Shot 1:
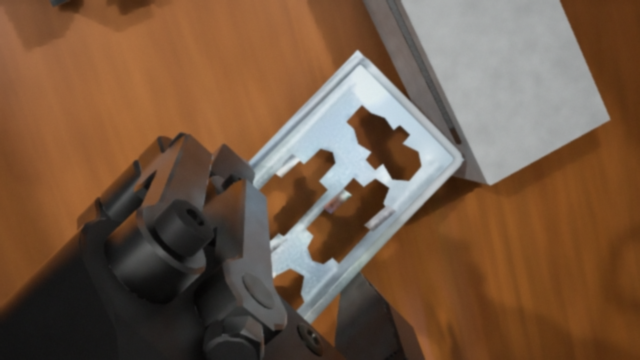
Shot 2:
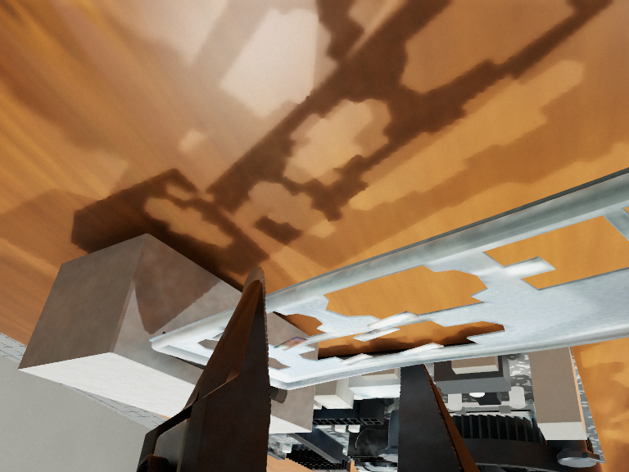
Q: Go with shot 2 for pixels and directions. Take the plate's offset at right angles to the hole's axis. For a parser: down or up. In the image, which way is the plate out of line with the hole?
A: up
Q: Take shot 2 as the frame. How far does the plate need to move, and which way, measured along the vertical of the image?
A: 1.9 mm toward the bottom
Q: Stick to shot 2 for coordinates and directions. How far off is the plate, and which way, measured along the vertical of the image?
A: 1.9 mm toward the top
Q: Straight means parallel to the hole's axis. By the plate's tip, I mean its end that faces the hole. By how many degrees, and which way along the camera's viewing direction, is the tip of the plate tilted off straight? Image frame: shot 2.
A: 18° away from the camera
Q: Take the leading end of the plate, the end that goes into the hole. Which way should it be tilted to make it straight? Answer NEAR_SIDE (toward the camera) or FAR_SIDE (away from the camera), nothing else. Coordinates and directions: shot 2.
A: NEAR_SIDE
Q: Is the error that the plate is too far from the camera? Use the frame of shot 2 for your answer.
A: No
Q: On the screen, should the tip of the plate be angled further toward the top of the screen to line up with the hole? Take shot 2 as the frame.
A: Yes
